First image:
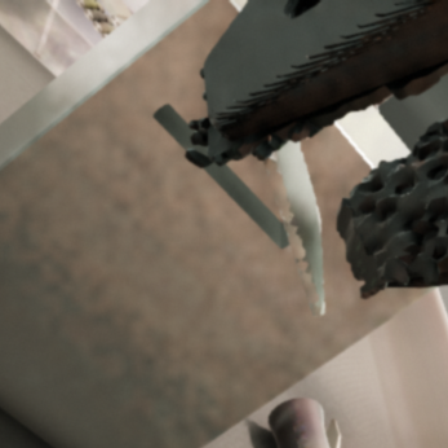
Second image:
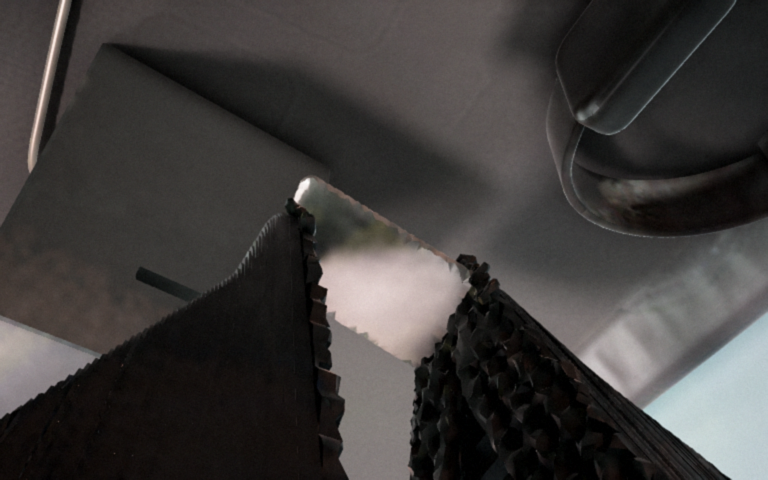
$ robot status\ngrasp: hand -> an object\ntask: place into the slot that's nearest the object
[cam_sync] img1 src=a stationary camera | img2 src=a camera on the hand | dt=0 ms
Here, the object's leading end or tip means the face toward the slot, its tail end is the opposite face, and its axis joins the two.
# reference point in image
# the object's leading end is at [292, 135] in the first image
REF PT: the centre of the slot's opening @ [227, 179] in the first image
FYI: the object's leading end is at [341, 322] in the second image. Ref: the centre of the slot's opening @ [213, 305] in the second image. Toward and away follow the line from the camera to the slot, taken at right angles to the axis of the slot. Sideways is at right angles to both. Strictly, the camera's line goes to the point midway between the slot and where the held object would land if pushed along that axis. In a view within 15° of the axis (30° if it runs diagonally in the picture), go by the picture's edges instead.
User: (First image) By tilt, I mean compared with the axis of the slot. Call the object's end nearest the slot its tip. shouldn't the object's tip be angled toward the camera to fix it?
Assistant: no

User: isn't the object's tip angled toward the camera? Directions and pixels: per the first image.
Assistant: yes

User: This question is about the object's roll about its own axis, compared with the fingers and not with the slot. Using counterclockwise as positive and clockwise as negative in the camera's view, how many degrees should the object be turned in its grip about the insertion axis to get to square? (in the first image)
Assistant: +25°

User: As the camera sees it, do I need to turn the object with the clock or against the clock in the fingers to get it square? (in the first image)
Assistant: against

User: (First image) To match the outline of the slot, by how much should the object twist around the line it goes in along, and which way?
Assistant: Anticlockwise, 27°.

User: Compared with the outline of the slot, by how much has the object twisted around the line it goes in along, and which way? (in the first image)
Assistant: Clockwise, 27°.

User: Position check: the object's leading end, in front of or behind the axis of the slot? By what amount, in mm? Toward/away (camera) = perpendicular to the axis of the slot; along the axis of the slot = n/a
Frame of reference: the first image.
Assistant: In front, 22 mm

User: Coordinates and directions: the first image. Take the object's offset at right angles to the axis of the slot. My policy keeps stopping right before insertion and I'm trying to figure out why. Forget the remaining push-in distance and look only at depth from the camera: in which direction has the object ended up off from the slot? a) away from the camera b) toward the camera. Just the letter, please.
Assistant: b

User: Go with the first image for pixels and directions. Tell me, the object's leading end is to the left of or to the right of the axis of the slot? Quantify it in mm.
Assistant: Right, 9 mm

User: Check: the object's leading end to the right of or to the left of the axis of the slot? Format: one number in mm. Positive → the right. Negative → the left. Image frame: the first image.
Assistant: 9
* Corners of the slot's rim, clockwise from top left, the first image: [150, 114], [167, 101], [297, 239], [282, 250]
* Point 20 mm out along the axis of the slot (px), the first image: [221, 236]
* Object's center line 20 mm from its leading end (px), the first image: [294, 242]
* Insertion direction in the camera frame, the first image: [-0.13, -0.54, 0.83]
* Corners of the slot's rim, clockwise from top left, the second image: [138, 265], [283, 330], [282, 343], [134, 278]
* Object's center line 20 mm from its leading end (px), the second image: [391, 221]
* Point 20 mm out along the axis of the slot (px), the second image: [263, 245]
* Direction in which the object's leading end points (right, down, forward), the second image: [-0.39, 0.78, 0.49]
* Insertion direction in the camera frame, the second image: [-0.59, 0.60, 0.55]
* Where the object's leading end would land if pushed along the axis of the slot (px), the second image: [241, 417]
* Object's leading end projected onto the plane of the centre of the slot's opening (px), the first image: [291, 55]

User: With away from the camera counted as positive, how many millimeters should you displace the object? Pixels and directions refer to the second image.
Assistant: 16 mm

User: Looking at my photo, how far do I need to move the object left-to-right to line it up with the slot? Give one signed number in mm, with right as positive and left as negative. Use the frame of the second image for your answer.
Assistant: -18 mm

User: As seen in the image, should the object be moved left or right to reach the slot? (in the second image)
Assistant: Left
